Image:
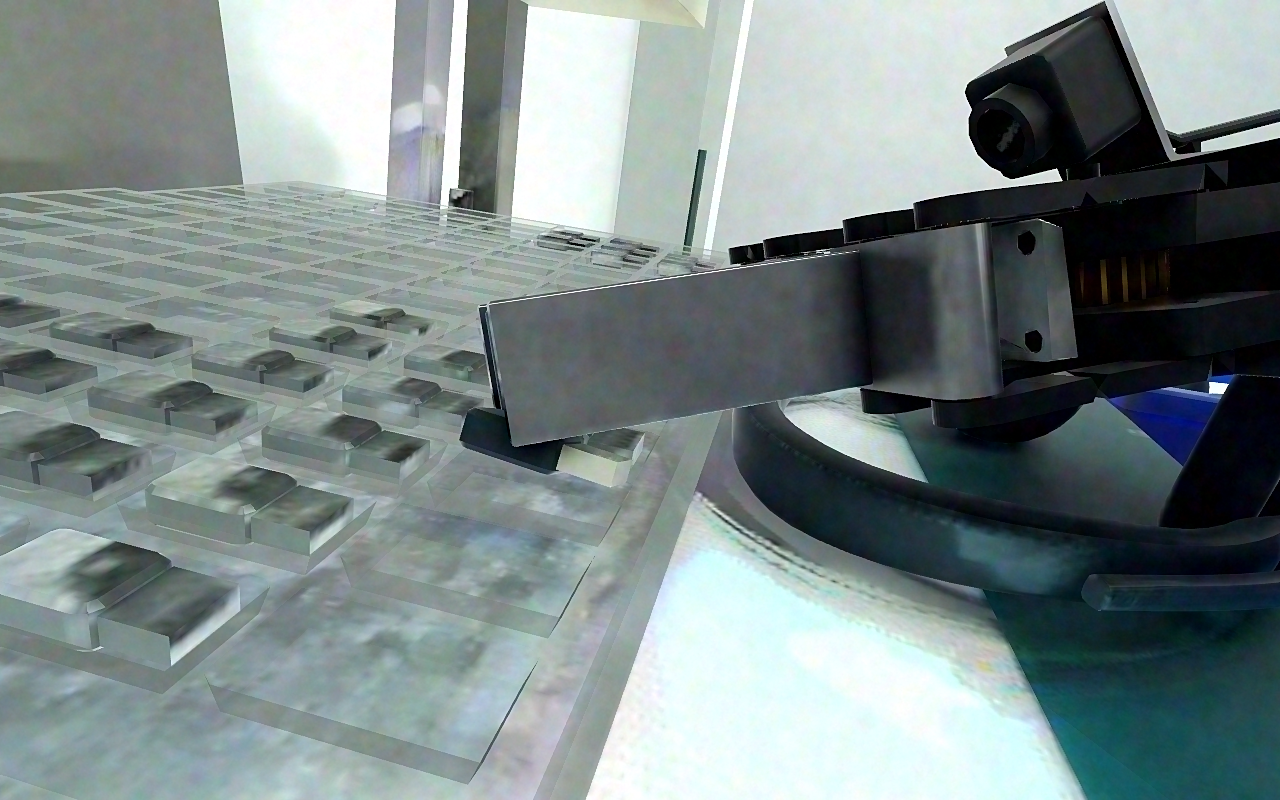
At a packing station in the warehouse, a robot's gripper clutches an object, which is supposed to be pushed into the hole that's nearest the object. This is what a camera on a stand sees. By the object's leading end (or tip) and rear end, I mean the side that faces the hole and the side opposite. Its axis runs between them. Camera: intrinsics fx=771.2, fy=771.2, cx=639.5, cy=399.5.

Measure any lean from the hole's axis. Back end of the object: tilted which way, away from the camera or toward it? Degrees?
Away from the camera, 17°
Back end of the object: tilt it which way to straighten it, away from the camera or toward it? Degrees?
Toward the camera, 17°
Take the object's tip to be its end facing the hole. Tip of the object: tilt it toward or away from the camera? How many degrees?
Away, 17°
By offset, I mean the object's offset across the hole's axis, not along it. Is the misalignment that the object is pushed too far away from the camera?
No
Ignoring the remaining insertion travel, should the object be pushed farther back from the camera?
Yes.
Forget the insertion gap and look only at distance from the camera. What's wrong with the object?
Too close to the camera.
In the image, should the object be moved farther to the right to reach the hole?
No
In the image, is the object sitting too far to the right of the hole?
Yes
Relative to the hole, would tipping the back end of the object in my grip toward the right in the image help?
No
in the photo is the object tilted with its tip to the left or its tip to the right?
left
